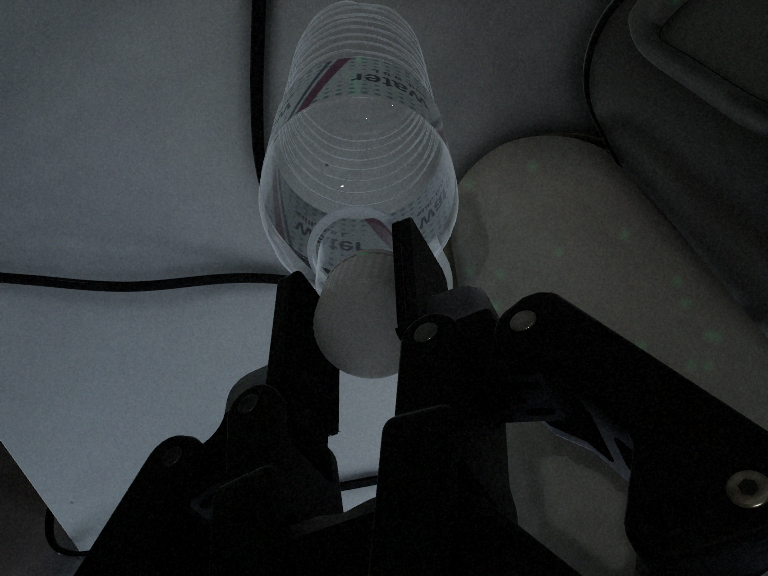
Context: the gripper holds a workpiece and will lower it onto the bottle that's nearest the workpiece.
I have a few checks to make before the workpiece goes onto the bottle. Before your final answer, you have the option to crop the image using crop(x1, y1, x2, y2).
crop(300, 200, 490, 390)
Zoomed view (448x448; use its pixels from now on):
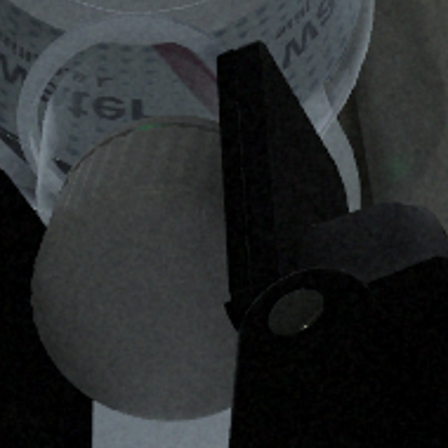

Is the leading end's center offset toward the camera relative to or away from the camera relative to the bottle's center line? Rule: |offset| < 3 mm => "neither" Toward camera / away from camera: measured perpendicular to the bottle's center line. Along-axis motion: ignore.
neither

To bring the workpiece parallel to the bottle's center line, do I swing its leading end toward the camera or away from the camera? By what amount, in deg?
9° toward

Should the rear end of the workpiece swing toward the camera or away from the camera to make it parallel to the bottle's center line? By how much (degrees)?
9° away

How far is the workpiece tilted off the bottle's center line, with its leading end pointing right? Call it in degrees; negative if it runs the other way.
7

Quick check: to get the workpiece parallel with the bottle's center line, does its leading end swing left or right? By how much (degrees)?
7° left

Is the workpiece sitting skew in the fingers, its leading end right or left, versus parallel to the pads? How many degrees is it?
0°

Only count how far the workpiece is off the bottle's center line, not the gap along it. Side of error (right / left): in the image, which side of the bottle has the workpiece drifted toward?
Right

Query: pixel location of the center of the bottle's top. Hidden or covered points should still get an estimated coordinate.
(135, 202)

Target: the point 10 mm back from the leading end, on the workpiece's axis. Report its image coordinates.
(170, 273)

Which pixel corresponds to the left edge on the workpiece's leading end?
(54, 228)

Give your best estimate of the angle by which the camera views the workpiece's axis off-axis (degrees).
26

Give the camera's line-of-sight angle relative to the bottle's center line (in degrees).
34

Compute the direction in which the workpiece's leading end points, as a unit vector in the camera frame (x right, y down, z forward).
[0.09, -0.41, 0.91]

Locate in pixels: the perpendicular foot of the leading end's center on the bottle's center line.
(135, 232)

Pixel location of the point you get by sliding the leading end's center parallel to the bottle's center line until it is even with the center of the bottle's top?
(178, 202)
